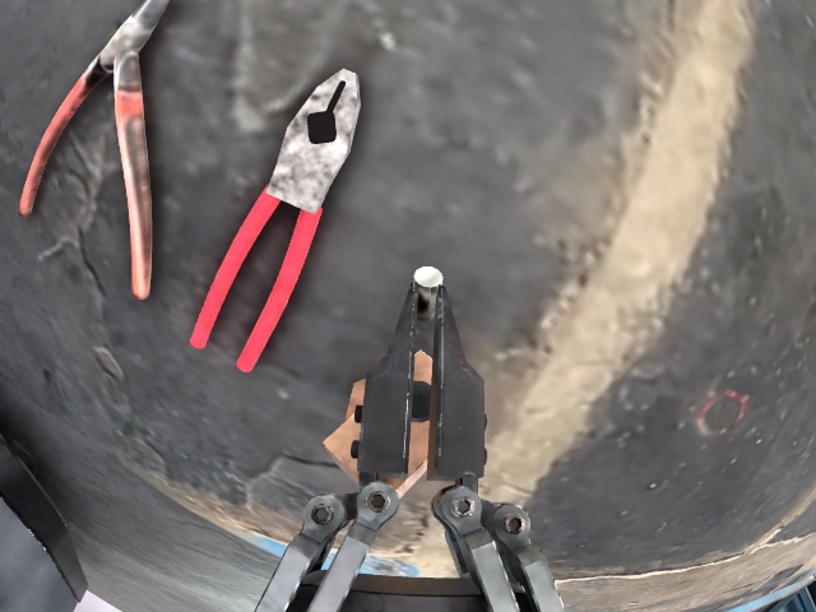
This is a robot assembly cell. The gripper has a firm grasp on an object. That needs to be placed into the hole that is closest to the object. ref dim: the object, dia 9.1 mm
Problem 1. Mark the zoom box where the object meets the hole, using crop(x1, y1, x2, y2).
crop(300, 210, 560, 470)
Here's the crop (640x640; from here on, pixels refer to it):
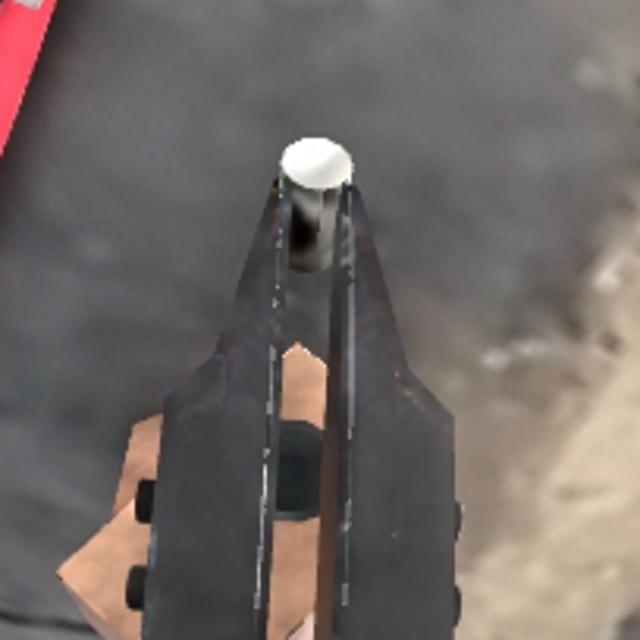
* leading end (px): (306, 248)
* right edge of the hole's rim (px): (336, 474)
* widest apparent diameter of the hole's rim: 92 px
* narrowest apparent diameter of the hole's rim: 83 px
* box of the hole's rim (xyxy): [245, 428, 336, 512]
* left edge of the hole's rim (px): (244, 463)
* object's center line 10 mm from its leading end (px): (312, 202)
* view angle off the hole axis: 22°
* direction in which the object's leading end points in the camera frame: [-0.05, 0.63, 0.78]
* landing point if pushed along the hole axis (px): (294, 359)
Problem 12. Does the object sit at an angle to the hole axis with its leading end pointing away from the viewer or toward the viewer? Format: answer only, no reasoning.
toward
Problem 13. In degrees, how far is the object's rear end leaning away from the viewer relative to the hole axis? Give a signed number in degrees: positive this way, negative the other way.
3
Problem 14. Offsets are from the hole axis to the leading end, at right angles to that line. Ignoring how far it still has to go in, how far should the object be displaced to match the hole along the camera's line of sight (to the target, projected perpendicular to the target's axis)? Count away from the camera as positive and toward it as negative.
-20 mm
